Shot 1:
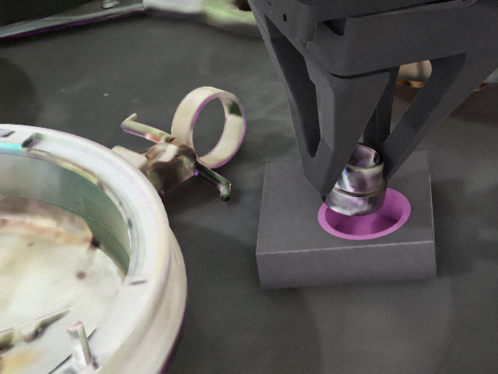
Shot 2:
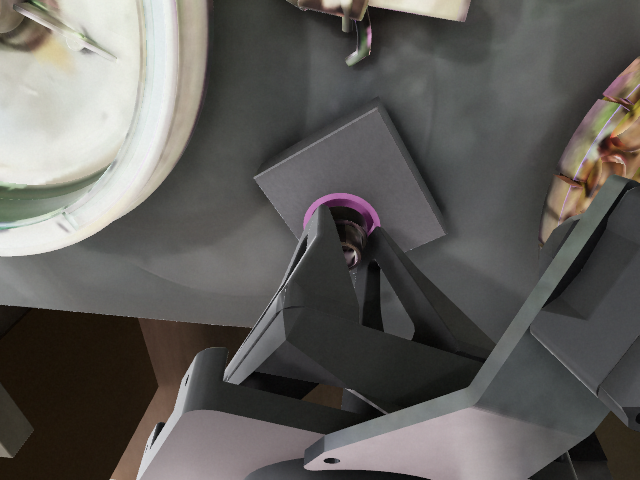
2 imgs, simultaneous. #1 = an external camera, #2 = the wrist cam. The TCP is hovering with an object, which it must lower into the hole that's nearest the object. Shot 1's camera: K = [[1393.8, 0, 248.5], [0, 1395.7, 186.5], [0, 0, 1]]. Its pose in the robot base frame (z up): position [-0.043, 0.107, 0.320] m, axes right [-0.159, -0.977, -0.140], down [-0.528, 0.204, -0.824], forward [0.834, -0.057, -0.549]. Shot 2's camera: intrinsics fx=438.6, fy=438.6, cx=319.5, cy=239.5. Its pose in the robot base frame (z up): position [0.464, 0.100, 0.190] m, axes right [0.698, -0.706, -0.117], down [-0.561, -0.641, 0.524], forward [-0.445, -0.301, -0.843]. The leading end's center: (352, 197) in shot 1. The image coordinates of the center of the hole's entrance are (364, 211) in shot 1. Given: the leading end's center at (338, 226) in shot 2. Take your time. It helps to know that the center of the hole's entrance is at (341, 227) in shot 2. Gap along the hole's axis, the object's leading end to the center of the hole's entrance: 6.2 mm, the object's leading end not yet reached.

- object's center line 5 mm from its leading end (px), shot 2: (339, 234)

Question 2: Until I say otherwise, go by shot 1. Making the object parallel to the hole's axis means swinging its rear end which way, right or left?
left

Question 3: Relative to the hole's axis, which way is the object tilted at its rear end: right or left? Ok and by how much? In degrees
right, 13°
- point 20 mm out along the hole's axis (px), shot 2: (337, 251)

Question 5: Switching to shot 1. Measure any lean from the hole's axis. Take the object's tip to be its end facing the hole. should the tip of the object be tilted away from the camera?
no

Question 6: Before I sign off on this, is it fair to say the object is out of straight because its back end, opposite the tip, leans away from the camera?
No
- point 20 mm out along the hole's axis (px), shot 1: (358, 167)
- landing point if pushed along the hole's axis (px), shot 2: (339, 220)

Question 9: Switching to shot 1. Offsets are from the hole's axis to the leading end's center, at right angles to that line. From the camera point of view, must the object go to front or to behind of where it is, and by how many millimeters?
To front, 1.7 mm
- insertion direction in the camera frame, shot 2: [0.12, -0.52, 0.84]
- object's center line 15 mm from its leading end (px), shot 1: (357, 164)
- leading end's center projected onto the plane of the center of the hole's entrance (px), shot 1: (353, 210)
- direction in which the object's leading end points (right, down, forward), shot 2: [0.01, -0.69, 0.72]
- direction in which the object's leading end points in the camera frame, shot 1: [-0.09, 0.81, 0.58]
